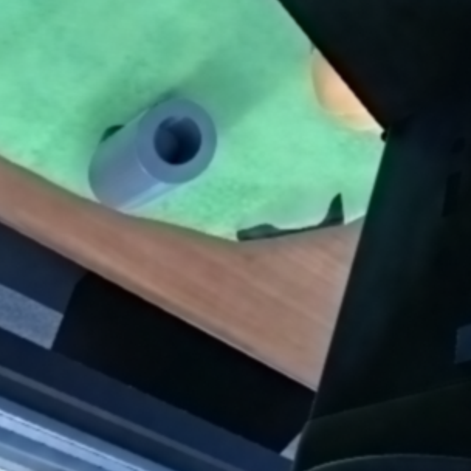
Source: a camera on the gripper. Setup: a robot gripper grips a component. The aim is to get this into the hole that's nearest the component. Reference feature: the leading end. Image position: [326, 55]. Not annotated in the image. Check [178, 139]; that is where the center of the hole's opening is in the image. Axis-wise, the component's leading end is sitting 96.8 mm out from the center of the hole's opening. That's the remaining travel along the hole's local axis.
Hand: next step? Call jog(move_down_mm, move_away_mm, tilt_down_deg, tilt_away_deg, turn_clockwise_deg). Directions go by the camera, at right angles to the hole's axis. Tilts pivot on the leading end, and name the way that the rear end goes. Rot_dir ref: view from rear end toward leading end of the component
jog(-1.4, 5.9, 0, -1, 0)

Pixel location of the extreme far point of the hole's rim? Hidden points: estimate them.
[198, 127]

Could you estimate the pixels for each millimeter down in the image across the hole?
2.7

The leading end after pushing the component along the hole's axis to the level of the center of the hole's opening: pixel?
[165, 151]
